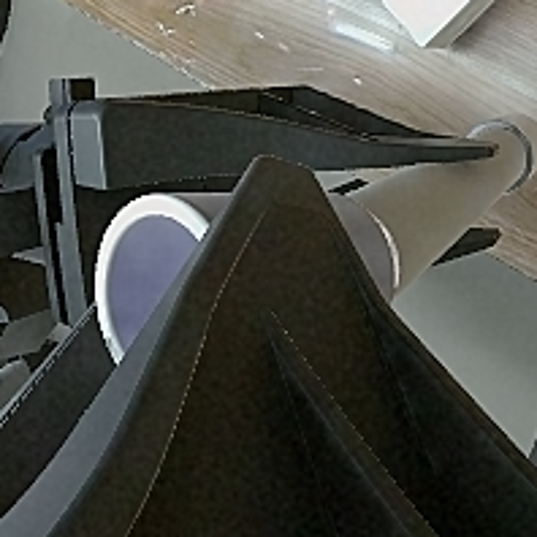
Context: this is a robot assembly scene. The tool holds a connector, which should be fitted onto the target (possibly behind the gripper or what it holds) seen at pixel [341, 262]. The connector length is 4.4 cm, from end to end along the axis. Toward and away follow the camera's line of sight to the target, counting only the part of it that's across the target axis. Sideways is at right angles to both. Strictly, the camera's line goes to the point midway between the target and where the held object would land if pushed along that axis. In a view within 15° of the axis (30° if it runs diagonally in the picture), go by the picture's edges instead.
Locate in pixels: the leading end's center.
[323, 272]
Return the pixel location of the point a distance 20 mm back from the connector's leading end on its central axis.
[259, 285]
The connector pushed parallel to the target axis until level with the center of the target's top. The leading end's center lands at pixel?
[342, 261]
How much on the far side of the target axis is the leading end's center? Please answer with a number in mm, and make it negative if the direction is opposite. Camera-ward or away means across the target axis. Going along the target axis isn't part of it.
-0.3
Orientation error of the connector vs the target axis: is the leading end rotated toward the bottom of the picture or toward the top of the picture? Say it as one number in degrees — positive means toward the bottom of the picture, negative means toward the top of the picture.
11
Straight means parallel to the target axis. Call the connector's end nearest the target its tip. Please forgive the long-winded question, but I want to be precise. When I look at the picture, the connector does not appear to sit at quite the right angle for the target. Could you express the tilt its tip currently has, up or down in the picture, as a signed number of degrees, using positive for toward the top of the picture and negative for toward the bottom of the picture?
-11°
